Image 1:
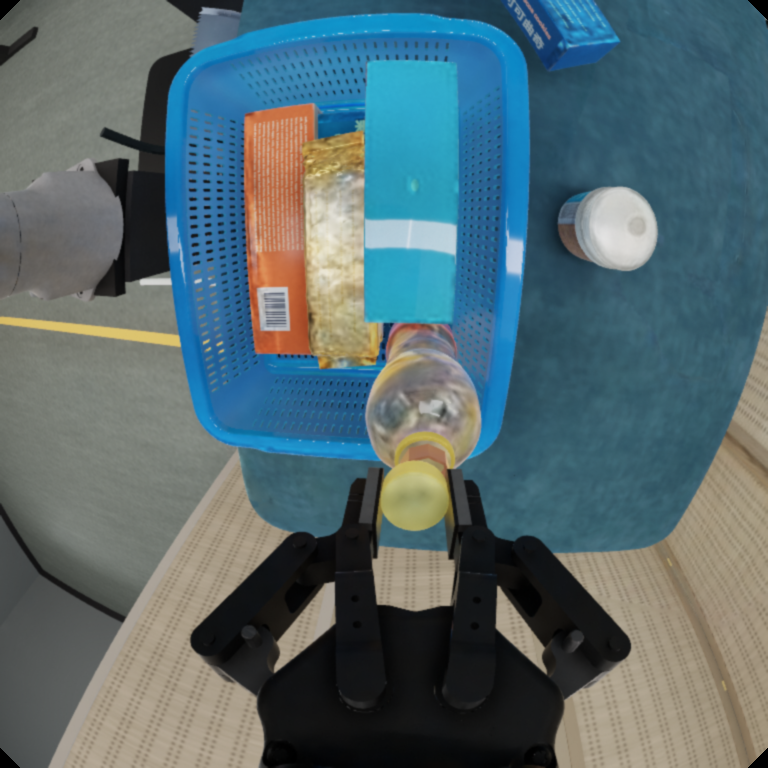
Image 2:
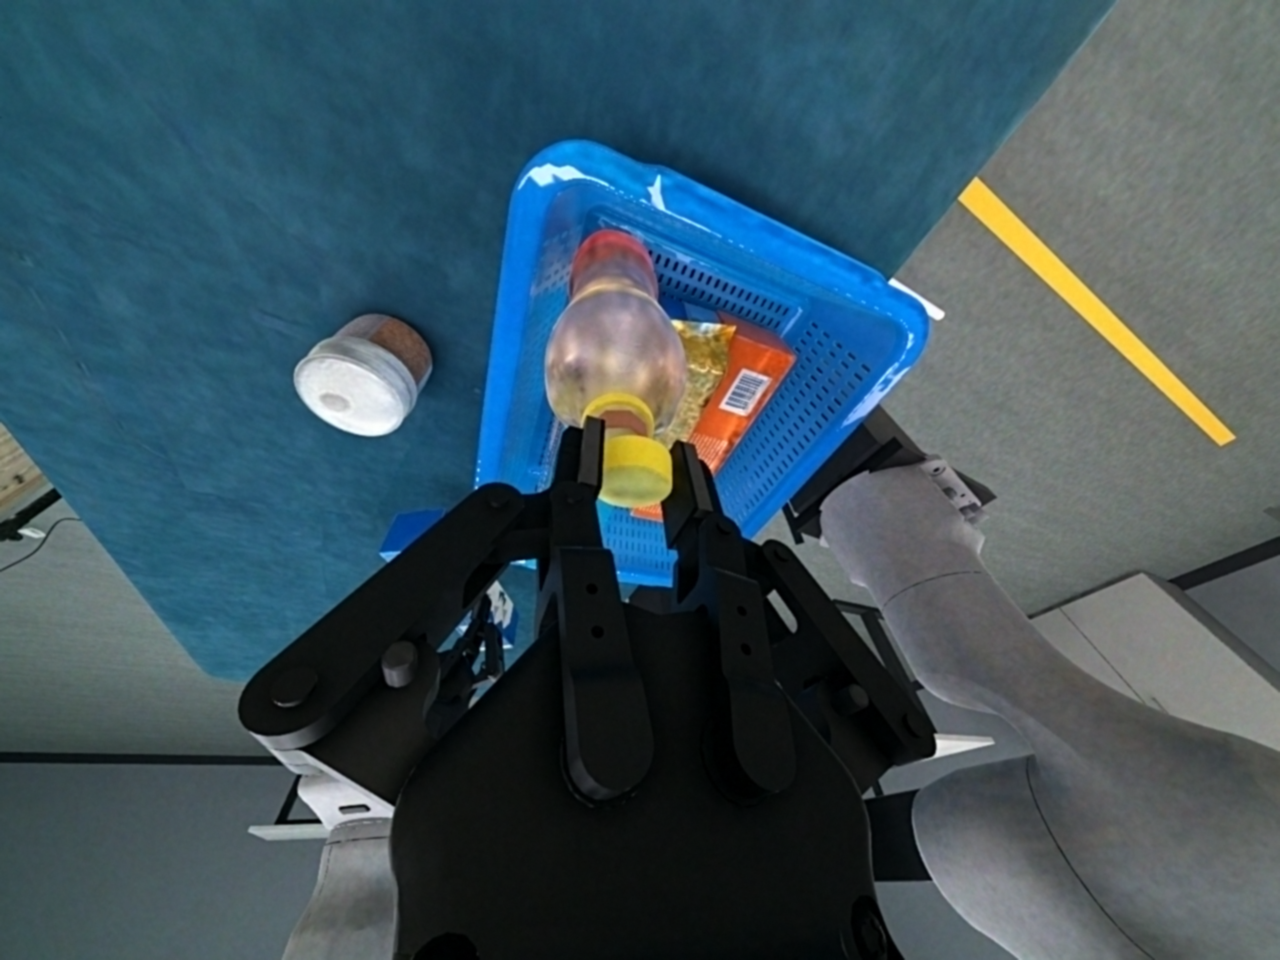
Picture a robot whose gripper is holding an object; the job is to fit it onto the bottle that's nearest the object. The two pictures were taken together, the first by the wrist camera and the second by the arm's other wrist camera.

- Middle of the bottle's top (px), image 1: (425,476)
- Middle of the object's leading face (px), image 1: (414,488)
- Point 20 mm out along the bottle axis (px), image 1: (425,505)
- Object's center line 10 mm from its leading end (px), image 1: (414,499)
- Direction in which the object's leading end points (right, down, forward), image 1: [0.08, -0.18, 0.98]
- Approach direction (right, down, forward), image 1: [0.08, -0.41, 0.91]
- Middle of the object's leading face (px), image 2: (632,458)
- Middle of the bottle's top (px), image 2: (618,448)
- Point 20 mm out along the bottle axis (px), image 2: (619,485)
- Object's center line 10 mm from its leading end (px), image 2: (631,480)
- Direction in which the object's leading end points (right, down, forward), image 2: [0.02, -0.84, 0.54]
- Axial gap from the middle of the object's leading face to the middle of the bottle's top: 6.7 mm
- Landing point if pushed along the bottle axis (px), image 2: (631,447)
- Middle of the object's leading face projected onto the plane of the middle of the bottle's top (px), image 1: (414,479)
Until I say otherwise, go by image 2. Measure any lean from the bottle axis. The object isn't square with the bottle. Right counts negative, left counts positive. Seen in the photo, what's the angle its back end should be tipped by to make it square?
-5°
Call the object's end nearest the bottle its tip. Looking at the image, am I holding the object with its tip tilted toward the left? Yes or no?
No
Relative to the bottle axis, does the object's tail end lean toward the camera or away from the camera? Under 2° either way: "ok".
Away
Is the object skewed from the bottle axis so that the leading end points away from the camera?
No
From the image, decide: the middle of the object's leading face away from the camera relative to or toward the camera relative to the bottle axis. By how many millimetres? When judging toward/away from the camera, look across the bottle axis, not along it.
0.5 mm toward
